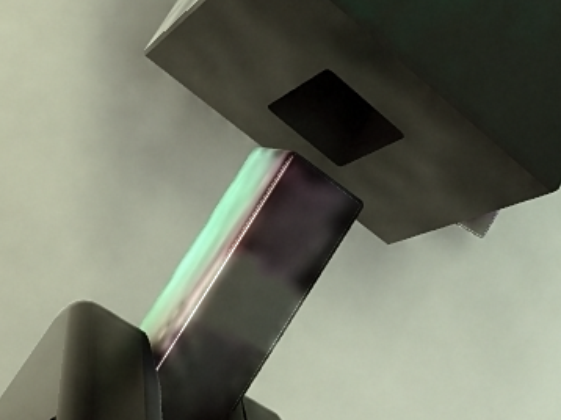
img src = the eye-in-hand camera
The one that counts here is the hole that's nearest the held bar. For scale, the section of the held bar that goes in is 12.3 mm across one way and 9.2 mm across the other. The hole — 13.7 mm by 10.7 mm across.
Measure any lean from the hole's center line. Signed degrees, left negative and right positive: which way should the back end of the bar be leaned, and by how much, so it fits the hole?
+3.4°
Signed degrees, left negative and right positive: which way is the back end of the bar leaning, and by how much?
-3.4°
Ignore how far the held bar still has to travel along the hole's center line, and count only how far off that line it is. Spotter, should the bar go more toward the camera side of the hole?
No
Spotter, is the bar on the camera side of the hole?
Yes
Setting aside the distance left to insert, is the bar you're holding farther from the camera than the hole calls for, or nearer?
Nearer
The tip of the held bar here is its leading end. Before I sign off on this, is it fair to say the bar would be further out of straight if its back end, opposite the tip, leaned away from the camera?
Yes
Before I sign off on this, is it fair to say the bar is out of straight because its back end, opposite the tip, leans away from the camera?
Yes
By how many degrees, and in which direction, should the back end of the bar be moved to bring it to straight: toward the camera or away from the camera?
18.8°, toward the camera
